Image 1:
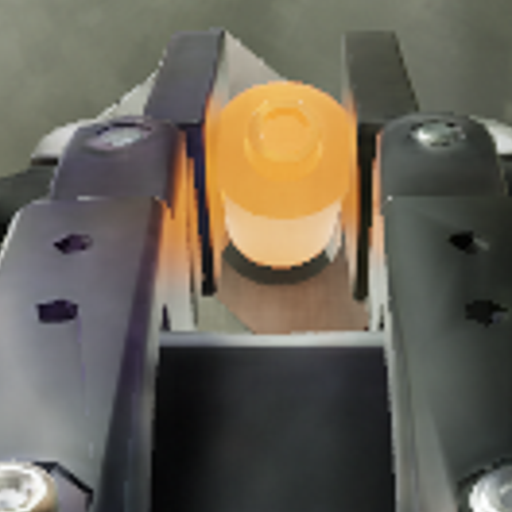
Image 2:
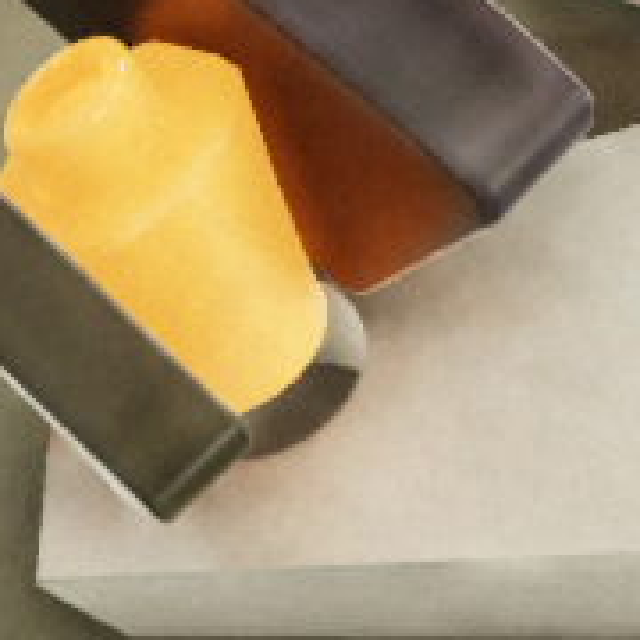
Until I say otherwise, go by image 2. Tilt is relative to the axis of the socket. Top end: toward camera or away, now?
away

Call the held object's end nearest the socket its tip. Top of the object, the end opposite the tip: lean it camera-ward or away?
Camera-ward

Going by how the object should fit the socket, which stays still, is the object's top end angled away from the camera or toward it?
The top end is angled 5.7 degrees away from the camera.
